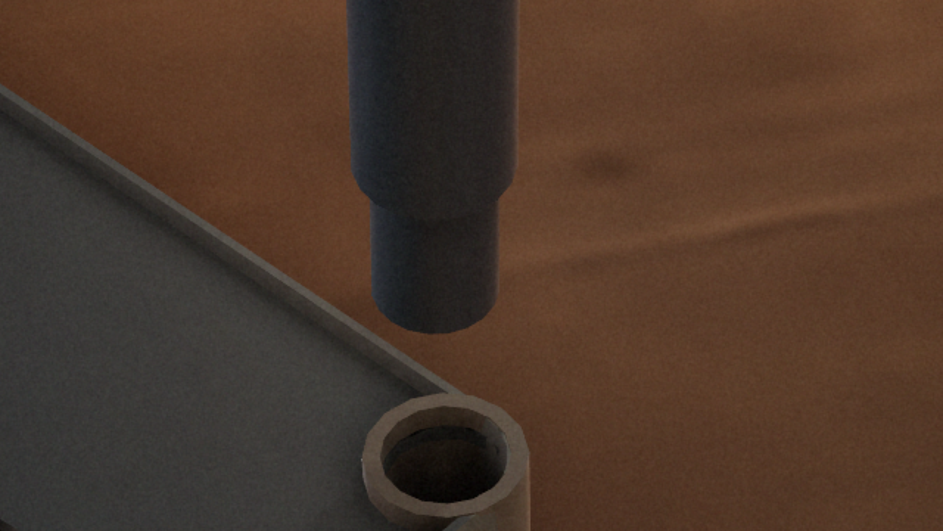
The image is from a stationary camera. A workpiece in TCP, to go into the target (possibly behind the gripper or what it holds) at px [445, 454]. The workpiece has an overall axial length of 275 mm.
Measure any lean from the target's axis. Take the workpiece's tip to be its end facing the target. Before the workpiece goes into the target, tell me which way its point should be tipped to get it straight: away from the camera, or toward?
Toward

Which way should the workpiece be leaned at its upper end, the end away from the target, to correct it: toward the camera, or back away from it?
Back away from it

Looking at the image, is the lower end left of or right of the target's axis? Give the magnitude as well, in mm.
Left, 0.5 mm

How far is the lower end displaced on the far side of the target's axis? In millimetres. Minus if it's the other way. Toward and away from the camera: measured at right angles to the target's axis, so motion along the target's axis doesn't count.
3.9

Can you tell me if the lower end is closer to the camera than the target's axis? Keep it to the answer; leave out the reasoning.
No

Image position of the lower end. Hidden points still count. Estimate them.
(435, 286)

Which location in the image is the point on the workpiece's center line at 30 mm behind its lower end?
(433, 69)

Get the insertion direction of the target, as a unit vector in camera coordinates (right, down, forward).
[0.03, 0.71, 0.70]

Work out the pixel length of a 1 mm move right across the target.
10.0

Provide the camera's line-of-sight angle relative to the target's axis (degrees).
42.0 degrees

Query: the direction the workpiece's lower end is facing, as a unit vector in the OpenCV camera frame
[0.02, 0.69, 0.73]

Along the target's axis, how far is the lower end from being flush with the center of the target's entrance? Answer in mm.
20.2 mm

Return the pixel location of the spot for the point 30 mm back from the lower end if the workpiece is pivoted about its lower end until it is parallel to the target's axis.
(427, 62)

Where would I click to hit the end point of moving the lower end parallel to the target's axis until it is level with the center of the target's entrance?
(440, 425)
